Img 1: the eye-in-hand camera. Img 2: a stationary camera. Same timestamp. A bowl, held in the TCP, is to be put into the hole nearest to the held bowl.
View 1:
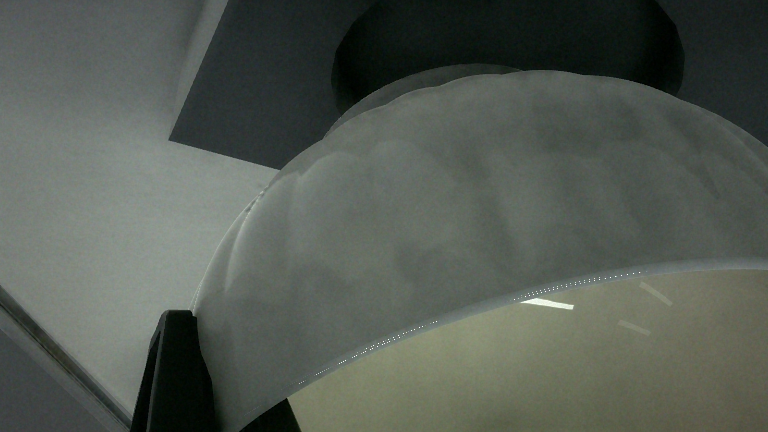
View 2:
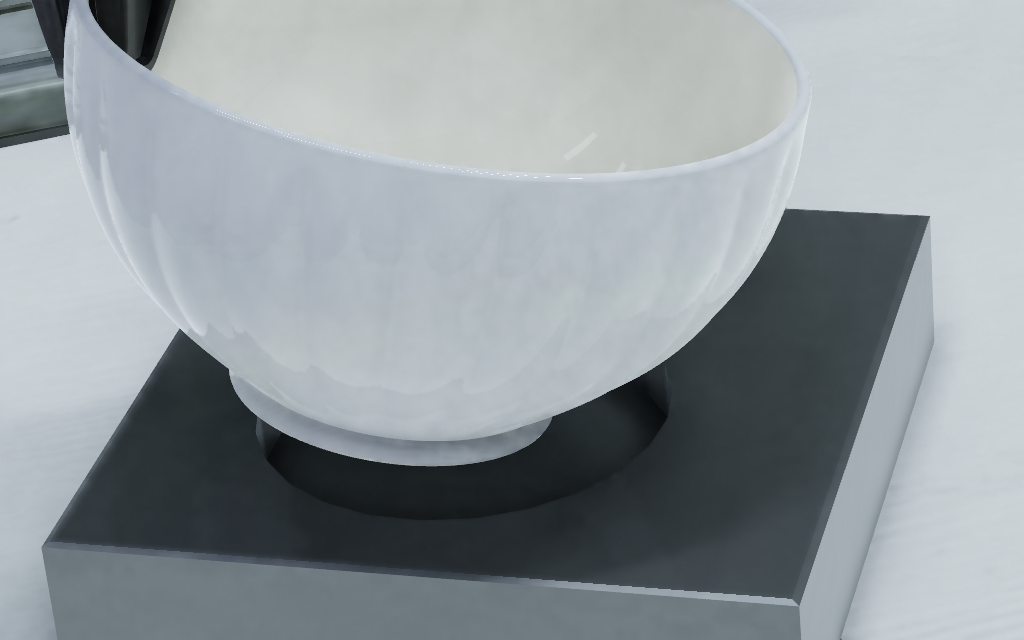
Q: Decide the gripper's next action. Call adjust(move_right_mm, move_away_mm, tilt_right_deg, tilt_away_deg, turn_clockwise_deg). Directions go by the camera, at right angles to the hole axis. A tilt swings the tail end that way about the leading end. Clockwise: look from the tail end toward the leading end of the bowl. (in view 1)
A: adjust(13.6, -8.1, -14, 2, 0)
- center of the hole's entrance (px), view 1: x=504, y=88
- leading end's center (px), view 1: x=439, y=155
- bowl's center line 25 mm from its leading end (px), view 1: x=471, y=255
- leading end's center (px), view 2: x=391, y=390
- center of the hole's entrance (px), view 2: x=463, y=404
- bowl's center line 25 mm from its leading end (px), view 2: x=411, y=255
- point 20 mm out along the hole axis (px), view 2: x=452, y=303
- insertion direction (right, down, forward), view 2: [0.08, 0.86, 0.51]
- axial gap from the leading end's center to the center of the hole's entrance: 11 mm
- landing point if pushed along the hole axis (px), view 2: x=397, y=444
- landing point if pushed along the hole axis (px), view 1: x=439, y=115
